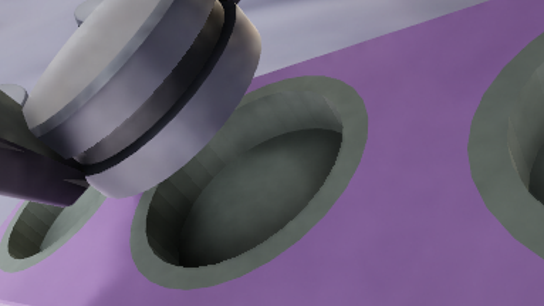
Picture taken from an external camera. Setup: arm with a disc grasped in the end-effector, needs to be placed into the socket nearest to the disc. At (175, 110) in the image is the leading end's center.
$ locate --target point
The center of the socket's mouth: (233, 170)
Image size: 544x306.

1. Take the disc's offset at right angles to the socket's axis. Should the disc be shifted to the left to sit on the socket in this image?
No
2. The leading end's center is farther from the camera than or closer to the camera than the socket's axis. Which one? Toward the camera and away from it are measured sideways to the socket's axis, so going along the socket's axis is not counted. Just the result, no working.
Farther
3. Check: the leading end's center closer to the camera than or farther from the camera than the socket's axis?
Farther
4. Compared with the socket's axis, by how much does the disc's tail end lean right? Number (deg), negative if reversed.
-5.7
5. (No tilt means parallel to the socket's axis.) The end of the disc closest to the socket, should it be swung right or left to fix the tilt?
It should be swung left.
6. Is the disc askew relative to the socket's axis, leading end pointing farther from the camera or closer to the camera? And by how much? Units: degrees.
Farther, 1.3°
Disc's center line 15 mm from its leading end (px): (101, 40)
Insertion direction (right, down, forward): [0.59, 0.64, 0.49]
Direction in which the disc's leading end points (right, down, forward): [0.66, 0.56, 0.50]
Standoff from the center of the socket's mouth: 14.2 mm
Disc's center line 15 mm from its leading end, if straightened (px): (108, 32)
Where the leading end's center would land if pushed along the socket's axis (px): (225, 171)
